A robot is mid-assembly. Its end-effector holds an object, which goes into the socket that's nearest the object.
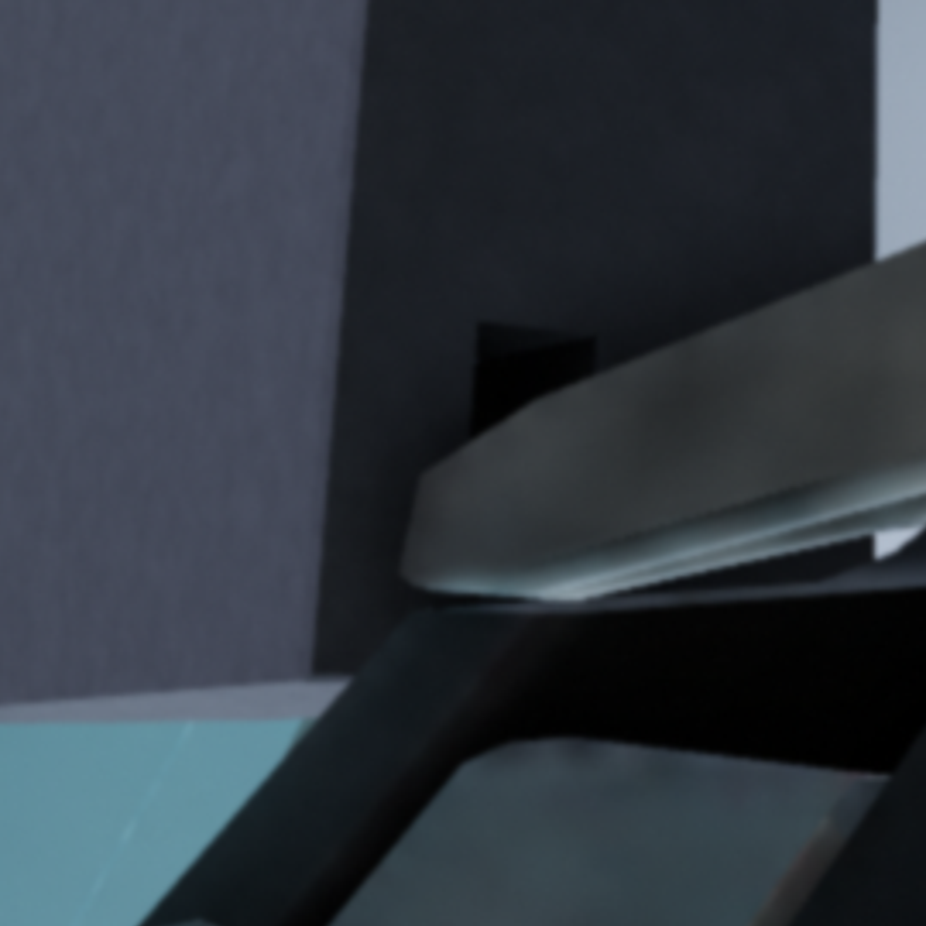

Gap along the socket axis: 1.7 mm
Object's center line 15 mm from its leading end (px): [715, 451]
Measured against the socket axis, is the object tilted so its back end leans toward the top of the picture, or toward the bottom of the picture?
Up
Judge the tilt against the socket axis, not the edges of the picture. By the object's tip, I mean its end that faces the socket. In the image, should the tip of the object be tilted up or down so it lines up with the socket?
up
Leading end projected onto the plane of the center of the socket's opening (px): [412, 541]
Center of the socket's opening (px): [531, 441]
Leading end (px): [437, 537]
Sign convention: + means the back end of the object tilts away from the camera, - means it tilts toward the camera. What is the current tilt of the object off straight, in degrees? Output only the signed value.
+4.7
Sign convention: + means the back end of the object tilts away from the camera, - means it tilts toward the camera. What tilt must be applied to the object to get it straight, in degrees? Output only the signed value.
-4.7
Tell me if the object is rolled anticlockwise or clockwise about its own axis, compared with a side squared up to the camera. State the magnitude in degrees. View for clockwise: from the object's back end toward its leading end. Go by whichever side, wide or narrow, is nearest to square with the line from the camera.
Clockwise, 30.4 deg
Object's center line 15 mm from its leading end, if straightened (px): [692, 500]
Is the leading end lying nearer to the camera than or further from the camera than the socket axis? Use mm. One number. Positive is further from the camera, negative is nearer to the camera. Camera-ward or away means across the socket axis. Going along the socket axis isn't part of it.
-5.4
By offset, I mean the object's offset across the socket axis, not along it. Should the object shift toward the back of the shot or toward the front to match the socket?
Toward the back
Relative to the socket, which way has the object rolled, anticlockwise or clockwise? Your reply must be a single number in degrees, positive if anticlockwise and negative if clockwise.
-13.8
